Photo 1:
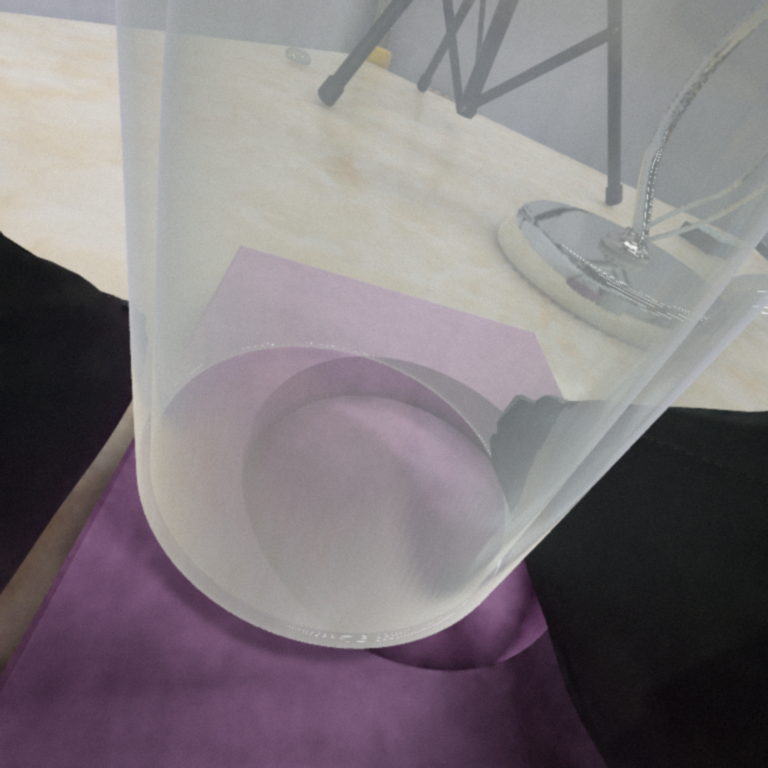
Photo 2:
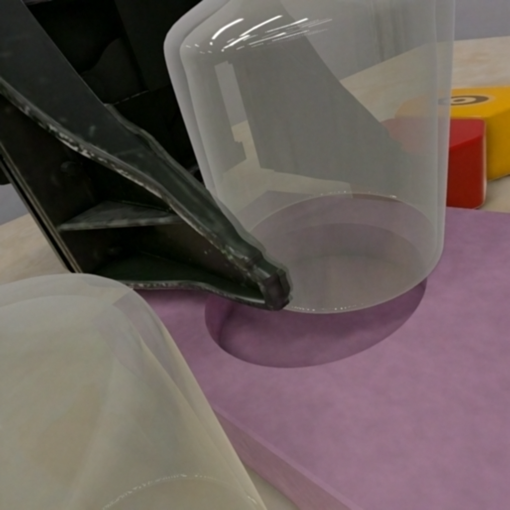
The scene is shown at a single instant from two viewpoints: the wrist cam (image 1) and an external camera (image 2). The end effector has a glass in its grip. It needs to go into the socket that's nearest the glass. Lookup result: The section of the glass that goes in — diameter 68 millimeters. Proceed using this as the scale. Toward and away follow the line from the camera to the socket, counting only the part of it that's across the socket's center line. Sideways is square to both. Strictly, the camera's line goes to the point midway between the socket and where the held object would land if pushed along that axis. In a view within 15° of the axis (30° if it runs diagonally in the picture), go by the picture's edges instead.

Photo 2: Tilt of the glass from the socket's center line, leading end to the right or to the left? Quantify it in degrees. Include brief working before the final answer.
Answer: Leading end at (331, 241)
50 mm back along its center line: (309, 87)
If it were straight, that would be at (293, 89)
The difference has a component of 14.7 px to the right
At about 3.81 px/mm, that's 14.7 / 3.81 = 3.9 mm
Its tail end leans asin(3.9 / 50) = 4° that way, so its leading end points to the left
=> left, 4°

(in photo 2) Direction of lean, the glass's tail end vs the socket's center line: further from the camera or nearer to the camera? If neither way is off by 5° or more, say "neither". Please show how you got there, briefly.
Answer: Leading end at (331, 241)
50 mm back along its center line: (309, 87)
If it were straight, that would be at (293, 89)
The difference has a component of 2.2 px nearer to the camera
At about 0.74 px/mm, that's 2.2 / 0.74 = 3.0 mm
Its tail end leans asin(3.0 / 50) = 3° that way, so its leading end points further from the camera
=> neither

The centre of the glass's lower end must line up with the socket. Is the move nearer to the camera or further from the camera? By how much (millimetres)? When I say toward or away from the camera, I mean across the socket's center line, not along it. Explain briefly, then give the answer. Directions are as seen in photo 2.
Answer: Photo 2: leading end at (331, 241), socket at (308, 281)
Photo 1: leading end at (345, 449), socket at (419, 471)
Let g be the gap along the axis, d the offset away from photo 2's camera, and s the offset to the right in photo 2
s ≈ 10.5 mm
In photo 2 it looks 10.5 mm out along the axis: 0.81 g + 0.58 d - 0.03 s = 10.5
In photo 1 it looks -4.5 mm out along the axis: 0.67 g - 0.72 d + 0.2 s = -4.5
Solving: g = 4.1 mm, d = 13.0 mm
=> nearer, 13.0 mm
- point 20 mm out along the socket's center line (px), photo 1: (461, 406)
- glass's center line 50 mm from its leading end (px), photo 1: (452, 170)
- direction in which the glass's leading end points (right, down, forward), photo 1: [-0.31, 0.76, 0.57]
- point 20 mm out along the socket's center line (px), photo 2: (292, 227)
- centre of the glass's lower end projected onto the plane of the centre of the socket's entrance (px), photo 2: (333, 251)
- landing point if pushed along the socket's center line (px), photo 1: (340, 461)

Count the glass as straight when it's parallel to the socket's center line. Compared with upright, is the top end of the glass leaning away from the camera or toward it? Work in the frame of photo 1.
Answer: away

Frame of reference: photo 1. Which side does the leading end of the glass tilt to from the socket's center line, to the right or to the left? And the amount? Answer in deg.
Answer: right, 3°

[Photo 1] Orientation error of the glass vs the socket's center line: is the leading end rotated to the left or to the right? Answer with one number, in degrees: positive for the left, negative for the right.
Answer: -3
